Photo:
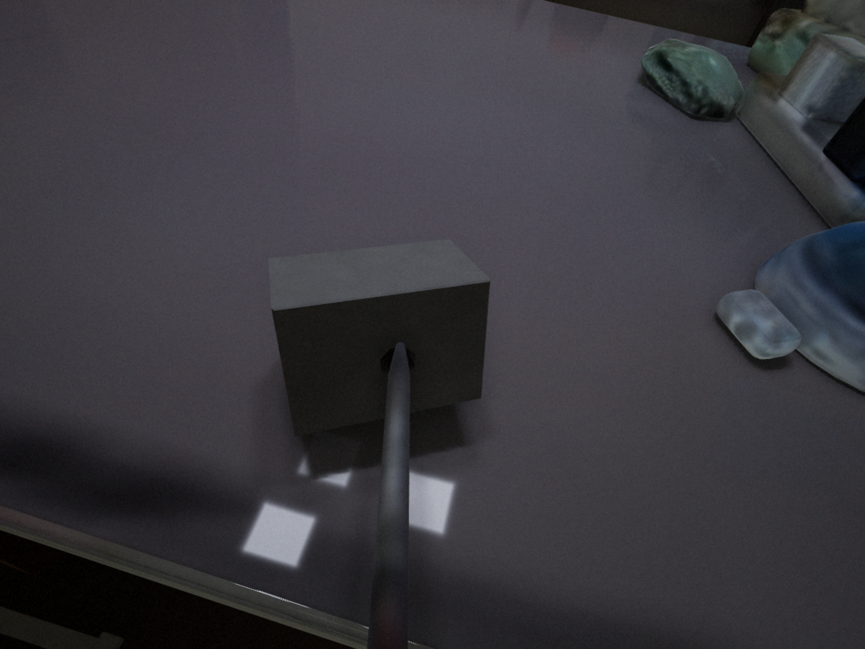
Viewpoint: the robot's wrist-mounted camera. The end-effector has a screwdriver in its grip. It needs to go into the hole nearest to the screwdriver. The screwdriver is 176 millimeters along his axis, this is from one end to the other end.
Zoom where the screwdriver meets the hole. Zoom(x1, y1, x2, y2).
zoom(310, 250, 470, 410)
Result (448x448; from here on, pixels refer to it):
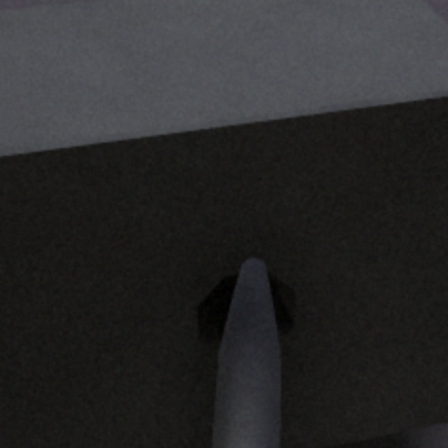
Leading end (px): (253, 266)
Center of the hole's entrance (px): (247, 316)
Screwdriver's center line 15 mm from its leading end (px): (250, 345)
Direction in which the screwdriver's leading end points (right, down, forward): [-0.04, -0.49, 0.87]
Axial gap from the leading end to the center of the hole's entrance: 4.0 mm
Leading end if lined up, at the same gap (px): (255, 336)
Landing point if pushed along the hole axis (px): (245, 248)
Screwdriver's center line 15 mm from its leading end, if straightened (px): (291, 343)

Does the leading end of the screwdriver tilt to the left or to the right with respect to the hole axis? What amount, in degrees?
15° right

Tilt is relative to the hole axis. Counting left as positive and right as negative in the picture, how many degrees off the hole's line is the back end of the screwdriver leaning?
15°

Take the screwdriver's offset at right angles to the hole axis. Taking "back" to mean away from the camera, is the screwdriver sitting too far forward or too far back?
too far forward

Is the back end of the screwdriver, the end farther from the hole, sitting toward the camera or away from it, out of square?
Toward the camera
